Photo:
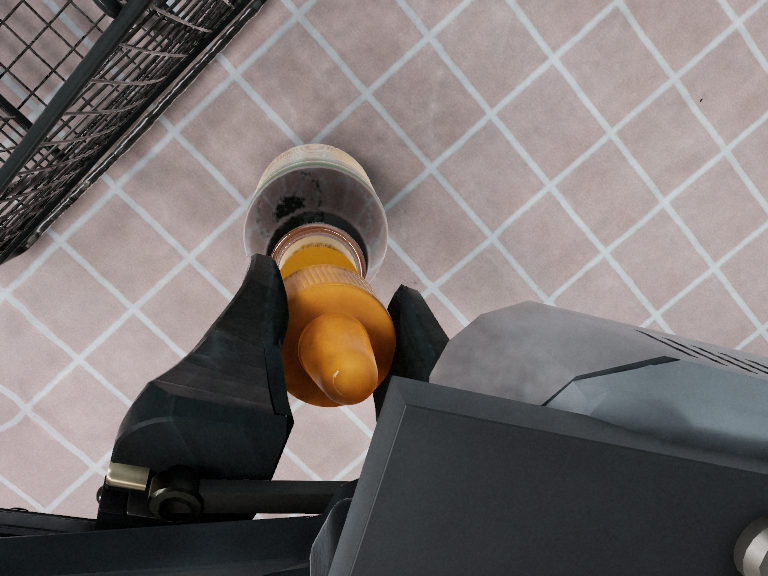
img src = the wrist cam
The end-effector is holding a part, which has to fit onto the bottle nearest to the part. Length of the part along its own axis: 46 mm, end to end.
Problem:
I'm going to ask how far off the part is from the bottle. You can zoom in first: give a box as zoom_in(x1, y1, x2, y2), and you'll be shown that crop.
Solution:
zoom_in(190, 180, 470, 460)
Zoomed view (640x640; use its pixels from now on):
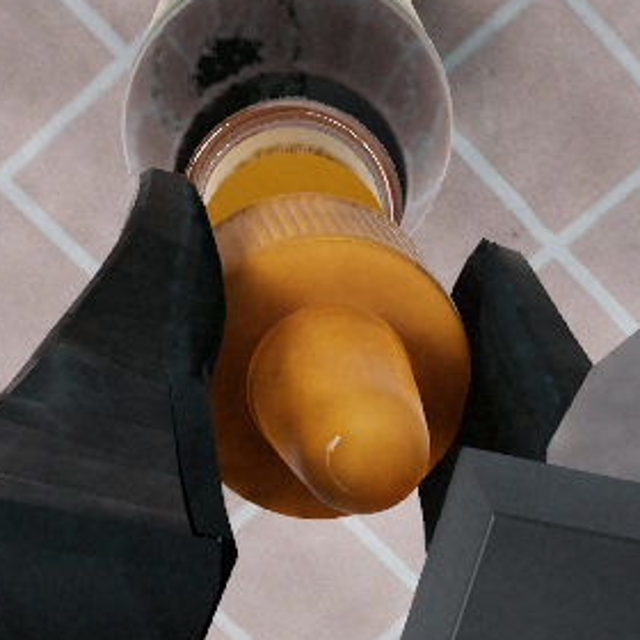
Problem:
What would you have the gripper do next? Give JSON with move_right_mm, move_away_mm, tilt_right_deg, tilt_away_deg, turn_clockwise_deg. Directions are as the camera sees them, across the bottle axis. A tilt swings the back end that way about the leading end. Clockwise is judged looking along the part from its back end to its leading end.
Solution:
{"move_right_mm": -0.7, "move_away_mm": 1.7, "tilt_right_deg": -6, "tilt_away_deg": 4, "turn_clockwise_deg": 0}
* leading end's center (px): (302, 333)
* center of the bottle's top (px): (292, 246)
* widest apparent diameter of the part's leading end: 288 px
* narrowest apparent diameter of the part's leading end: 274 px
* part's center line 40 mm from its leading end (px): (359, 446)
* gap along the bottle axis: 39 mm
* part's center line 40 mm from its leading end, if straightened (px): (309, 482)
